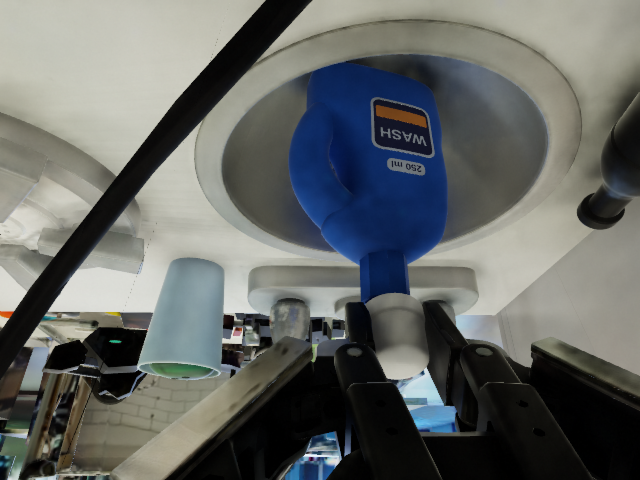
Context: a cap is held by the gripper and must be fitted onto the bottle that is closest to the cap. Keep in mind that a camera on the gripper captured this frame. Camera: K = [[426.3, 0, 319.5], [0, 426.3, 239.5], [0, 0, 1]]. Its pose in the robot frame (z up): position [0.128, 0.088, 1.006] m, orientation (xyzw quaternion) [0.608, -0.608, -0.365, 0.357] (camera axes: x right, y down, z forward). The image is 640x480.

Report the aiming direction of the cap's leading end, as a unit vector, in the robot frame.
[-0.41, 0.00, -0.91]
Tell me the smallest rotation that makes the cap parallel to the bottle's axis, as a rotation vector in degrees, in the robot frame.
[0, -24, 0]
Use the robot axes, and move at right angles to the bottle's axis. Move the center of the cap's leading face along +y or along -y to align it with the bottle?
+y
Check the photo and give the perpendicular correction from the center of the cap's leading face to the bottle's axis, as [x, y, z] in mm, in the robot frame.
[-0.1, 2.0, 0.0]
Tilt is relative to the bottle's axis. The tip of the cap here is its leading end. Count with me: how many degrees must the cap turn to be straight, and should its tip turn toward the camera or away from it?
24 degrees, toward the camera.
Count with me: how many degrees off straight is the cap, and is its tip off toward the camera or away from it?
24 degrees, away from the camera.
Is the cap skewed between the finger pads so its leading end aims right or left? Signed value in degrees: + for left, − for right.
-1
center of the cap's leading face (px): (391, 315)
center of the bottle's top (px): (385, 302)
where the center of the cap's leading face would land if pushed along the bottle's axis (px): (390, 302)
